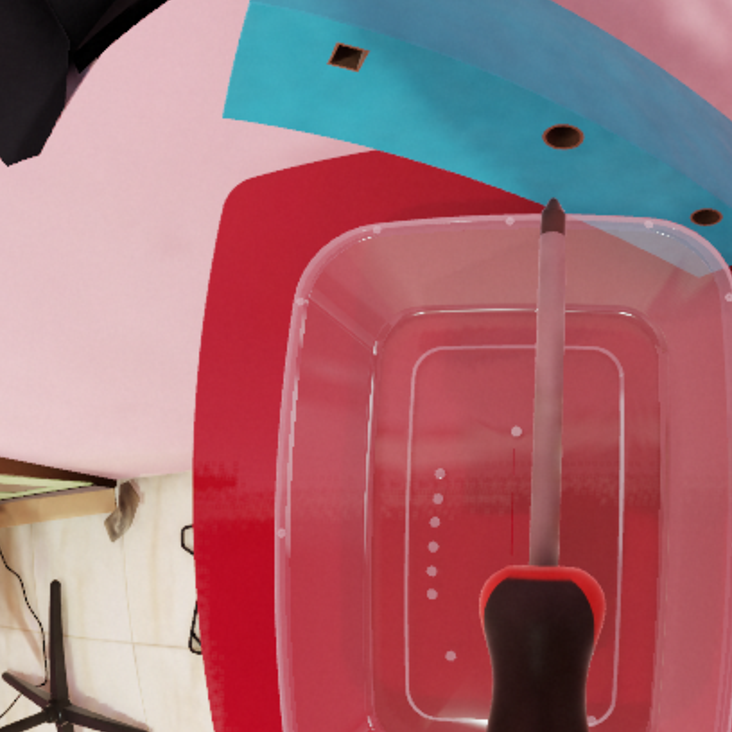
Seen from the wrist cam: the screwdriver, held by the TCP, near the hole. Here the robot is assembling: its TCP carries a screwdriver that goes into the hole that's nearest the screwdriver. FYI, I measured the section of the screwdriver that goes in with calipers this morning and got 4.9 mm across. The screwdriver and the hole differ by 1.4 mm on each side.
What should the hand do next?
Move the screwdriver 1.9 mm to the right and 6.7 mm further from the camera. Then push it straight in.
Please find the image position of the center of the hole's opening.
(563, 137)
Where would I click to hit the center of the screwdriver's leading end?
(553, 199)
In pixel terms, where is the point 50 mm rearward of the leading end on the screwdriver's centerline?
(546, 454)
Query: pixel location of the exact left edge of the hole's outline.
(545, 137)
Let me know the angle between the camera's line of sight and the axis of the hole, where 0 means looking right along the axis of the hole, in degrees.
48.1 deg
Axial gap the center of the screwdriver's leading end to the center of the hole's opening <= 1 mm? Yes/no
No
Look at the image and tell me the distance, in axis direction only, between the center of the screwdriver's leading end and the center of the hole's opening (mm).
22.8 mm
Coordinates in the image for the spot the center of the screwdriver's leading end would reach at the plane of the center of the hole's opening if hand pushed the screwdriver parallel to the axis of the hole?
(554, 117)
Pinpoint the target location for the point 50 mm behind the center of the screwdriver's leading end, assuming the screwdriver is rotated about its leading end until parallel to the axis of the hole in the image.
(549, 455)
